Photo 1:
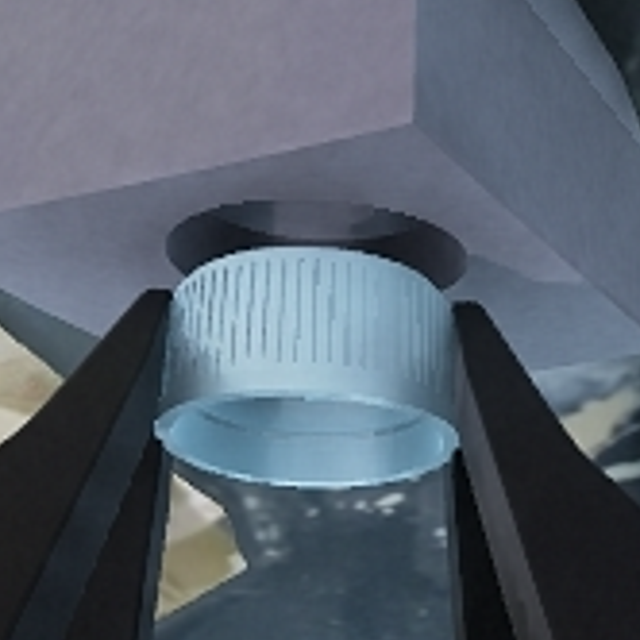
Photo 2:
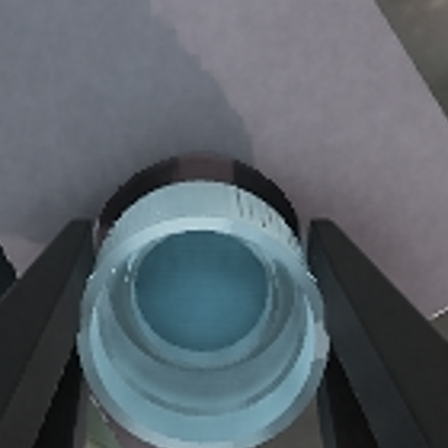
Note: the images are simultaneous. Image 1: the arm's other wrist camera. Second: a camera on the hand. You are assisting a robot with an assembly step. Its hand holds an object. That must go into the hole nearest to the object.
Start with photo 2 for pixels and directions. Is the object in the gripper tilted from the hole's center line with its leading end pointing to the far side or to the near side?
Near side

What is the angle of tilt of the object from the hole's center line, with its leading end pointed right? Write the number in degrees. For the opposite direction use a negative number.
1

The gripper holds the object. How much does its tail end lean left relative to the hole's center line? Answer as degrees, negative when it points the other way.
1
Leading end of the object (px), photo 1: (311, 306)
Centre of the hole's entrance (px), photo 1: (316, 261)
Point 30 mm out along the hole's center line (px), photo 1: (306, 527)
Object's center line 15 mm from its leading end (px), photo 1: (307, 435)
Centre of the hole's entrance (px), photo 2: (198, 264)
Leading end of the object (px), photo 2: (201, 278)
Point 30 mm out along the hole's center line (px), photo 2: (201, 356)
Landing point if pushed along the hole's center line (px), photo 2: (200, 265)
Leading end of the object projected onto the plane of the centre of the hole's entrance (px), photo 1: (313, 260)

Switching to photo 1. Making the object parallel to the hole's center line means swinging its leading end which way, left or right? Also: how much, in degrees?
0°
